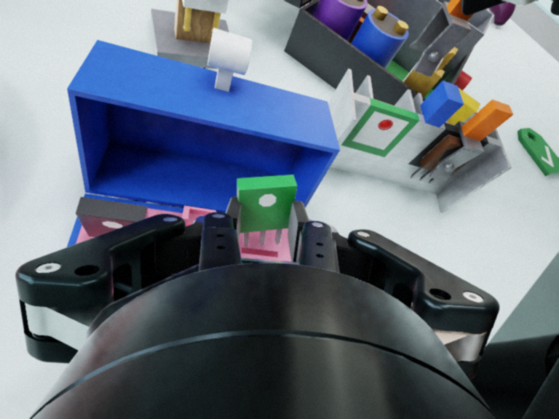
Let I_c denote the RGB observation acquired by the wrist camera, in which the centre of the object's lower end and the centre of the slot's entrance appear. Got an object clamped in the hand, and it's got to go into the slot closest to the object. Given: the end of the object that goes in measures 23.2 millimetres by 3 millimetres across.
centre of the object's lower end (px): (261, 245)
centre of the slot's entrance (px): (260, 252)
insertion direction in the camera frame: [-0.32, 0.48, 0.82]
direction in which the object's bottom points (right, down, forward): [-0.09, 0.68, 0.72]
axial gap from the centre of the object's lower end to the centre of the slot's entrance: 11.0 mm
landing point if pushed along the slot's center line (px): (256, 252)
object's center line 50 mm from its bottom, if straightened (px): (288, 207)

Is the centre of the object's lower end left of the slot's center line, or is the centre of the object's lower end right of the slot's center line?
left

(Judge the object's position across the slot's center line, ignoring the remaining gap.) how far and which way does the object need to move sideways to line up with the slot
2.1 mm right

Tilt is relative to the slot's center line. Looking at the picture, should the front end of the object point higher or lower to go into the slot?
higher

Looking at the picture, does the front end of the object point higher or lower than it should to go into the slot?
lower

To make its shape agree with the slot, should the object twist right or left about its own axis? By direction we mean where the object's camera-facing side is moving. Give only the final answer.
left

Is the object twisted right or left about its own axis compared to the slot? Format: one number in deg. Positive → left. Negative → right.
-9

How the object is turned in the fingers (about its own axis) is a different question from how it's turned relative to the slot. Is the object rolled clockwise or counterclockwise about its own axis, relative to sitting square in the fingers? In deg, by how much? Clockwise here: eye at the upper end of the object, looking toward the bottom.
counterclockwise, 13°
